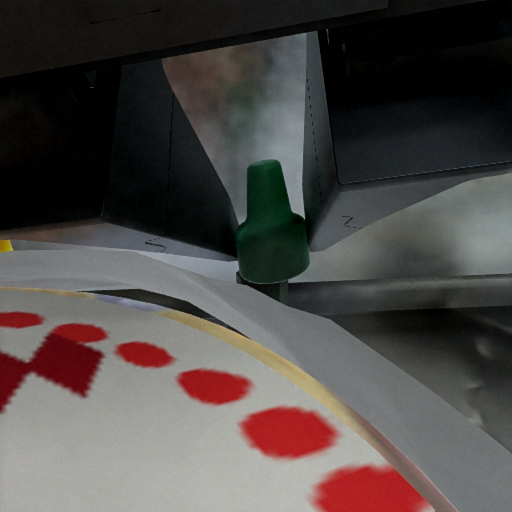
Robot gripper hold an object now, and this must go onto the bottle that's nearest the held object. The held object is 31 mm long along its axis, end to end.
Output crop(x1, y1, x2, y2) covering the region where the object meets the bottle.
crop(160, 80, 370, 290)
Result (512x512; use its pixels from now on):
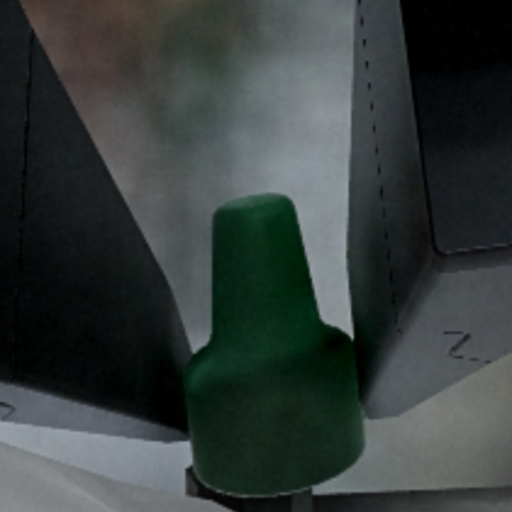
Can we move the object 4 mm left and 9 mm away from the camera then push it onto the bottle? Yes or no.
No. Swing the object's top 9.1° right, pivoting on its bottom. Then make that move, and push it straight on.
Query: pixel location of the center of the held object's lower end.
x=281, y=461
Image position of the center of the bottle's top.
x=248, y=470
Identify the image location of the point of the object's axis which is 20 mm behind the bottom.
x=254, y=297
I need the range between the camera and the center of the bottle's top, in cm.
14.9 cm
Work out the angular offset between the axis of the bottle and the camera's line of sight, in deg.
67.4°
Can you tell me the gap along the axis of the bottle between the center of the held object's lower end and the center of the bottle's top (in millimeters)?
5 mm
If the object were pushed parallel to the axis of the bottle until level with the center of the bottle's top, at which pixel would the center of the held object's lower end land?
x=280, y=501
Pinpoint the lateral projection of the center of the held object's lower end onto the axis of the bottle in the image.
x=248, y=433
